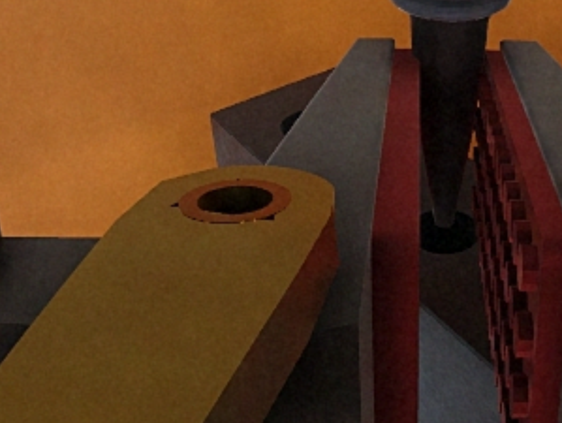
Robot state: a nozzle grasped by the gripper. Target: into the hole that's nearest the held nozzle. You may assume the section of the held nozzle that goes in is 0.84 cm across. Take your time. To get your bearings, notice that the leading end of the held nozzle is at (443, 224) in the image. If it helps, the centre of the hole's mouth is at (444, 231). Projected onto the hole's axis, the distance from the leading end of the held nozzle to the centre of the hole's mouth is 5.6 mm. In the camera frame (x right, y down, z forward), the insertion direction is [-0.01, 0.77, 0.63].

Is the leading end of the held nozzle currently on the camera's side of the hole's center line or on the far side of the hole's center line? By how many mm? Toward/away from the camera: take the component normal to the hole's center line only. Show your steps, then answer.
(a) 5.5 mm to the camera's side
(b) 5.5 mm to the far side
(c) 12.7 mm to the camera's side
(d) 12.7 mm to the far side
Leading end at (443, 224), hole at (444, 231)
Gap along the axis ≈ 5.6 mm
Pushed straight in, it lands at (443, 256)
Its miss has a component of 25.7 px towards the camera
Scale that way ≈ 4.67 px/mm
Offset = 25.7 / 4.67 = 5.5 mm
=> a
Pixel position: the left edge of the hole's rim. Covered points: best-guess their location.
(408, 230)
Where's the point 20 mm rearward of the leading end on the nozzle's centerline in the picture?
(447, 89)
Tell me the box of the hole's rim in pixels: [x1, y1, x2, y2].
[408, 209, 479, 254]
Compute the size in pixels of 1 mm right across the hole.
7.2
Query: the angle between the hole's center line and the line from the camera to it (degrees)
51
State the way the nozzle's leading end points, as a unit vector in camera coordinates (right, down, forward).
[-0.01, 0.79, 0.62]
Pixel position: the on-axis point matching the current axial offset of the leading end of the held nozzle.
(445, 198)
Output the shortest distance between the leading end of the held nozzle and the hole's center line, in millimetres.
5.5
